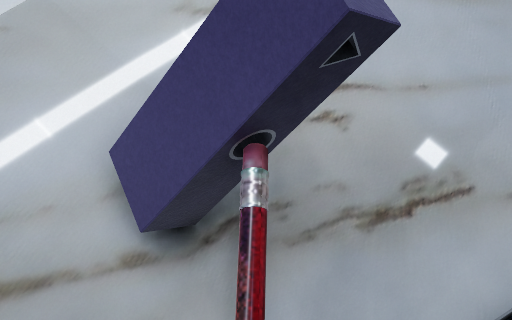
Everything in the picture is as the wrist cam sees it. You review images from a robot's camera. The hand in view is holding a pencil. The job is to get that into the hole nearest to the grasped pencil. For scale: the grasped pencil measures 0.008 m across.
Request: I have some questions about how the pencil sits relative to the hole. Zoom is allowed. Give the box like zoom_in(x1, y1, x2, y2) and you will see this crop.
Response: zoom_in(210, 90, 360, 240)
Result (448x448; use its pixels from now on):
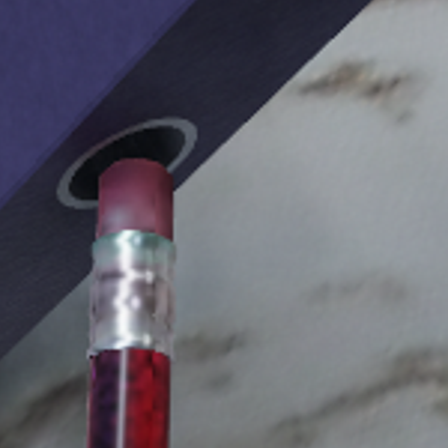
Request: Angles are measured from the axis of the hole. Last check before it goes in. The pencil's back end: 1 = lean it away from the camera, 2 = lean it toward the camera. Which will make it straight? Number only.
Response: 1
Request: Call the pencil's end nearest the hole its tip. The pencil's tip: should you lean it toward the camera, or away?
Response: toward
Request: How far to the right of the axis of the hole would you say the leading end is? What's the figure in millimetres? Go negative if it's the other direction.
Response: +0.5
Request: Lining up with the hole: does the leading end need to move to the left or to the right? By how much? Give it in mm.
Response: 0.5 mm left
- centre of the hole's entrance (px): (127, 164)
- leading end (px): (137, 171)
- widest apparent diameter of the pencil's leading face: 75 px
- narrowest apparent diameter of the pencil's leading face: 33 px
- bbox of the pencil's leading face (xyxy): [99, 154, 174, 187]
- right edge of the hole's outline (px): (185, 134)
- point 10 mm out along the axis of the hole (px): (171, 249)
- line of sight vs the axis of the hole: 66 degrees
